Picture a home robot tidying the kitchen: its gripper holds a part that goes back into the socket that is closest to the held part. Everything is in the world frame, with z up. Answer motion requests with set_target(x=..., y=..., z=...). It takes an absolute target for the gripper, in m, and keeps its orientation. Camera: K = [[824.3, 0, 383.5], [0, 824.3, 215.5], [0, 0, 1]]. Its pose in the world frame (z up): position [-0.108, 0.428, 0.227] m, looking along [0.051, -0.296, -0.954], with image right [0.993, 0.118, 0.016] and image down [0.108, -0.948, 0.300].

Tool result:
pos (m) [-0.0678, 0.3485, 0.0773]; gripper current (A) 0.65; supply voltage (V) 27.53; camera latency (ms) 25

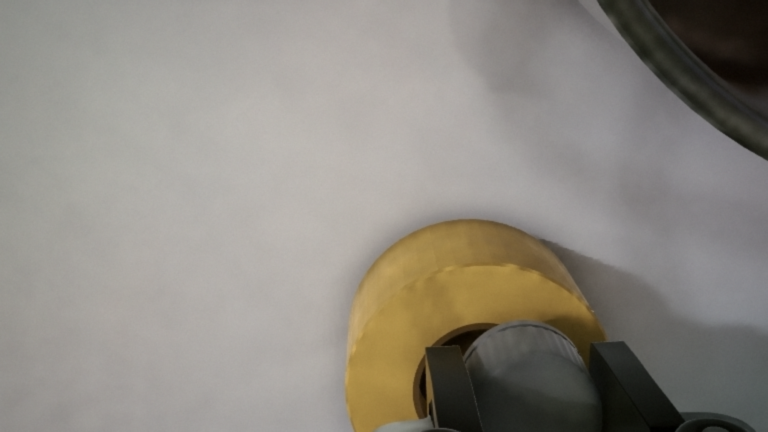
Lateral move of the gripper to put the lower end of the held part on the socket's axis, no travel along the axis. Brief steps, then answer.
Now at [-0.0678, 0.3485, 0.0773]
Move by [-0.0049, -0.0100, 0.0000]
x: -0.0678 - 0.0049 = -0.0727
y: 0.3485 - 0.0100 = 0.3385
z: 0.0773 + 0.0000 = 0.0773
Final answer: set_target(x=-0.0727, y=0.3385, z=0.0773)
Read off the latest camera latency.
25 ms
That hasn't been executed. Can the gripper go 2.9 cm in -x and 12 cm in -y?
set_target(x=-0.0968, y=0.2285, z=0.0773)
